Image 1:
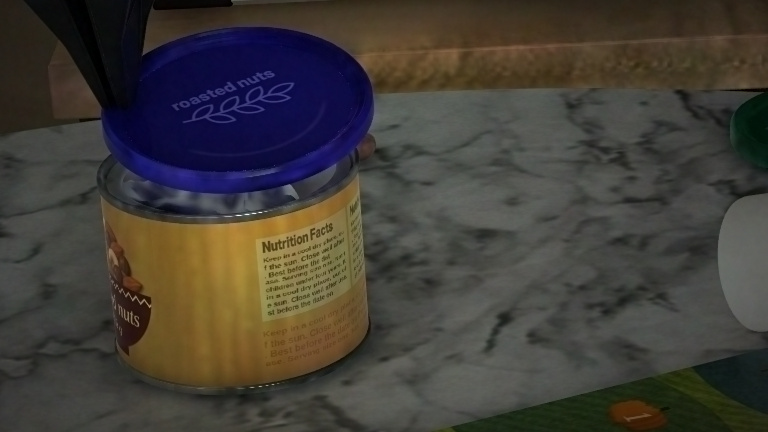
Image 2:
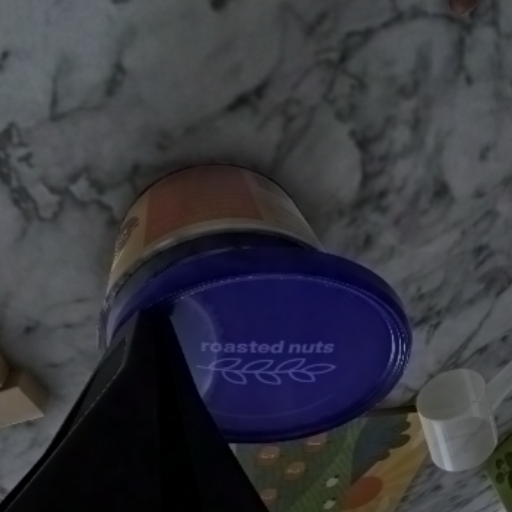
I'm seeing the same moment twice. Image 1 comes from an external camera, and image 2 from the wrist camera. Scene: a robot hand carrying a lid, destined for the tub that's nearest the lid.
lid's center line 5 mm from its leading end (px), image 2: (262, 374)
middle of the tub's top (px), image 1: (228, 164)
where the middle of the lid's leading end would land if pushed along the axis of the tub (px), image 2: (254, 332)
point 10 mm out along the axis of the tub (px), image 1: (225, 135)
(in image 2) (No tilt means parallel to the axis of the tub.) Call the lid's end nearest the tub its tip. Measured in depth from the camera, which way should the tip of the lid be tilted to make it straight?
Away from the camera
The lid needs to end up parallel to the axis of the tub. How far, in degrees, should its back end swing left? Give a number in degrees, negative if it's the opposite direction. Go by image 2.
-8
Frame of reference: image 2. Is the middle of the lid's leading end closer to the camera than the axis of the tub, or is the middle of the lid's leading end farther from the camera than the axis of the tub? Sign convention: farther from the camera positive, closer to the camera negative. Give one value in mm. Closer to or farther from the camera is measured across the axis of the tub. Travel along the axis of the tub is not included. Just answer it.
-3.7
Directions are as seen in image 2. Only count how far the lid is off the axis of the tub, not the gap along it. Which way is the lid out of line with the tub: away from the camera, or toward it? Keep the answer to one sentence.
It is out of line toward the camera.
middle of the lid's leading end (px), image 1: (238, 116)
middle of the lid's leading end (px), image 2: (261, 360)
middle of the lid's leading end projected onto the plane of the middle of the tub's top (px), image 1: (241, 153)
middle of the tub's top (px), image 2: (229, 347)
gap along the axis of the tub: 13.0 mm
